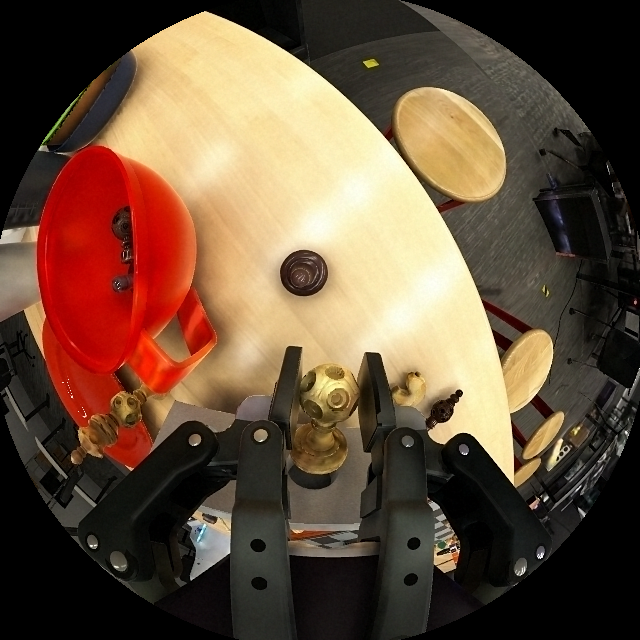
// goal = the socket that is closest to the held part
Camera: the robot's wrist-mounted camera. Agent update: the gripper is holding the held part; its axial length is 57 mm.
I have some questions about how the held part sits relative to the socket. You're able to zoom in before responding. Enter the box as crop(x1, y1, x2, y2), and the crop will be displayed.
crop(220, 300, 420, 500)
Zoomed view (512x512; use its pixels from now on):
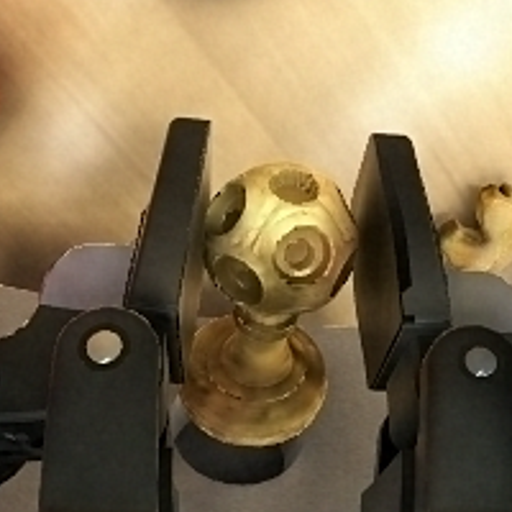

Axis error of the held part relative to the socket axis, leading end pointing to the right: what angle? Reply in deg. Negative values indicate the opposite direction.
2.7

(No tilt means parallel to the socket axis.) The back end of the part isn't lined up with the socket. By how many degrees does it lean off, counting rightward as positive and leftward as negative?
-2.7°

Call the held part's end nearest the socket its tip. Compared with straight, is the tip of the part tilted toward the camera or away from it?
The tip is tilted 7.2° toward the camera.
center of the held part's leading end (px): [250, 387]
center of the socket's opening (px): [239, 420]
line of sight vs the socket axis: 22.7°
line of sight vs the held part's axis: 33.3°
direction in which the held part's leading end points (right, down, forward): [-0.12, 0.91, 0.41]
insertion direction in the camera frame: [-0.14, 0.84, 0.52]
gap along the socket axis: 19.6 mm
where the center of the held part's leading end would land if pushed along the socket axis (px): [240, 419]
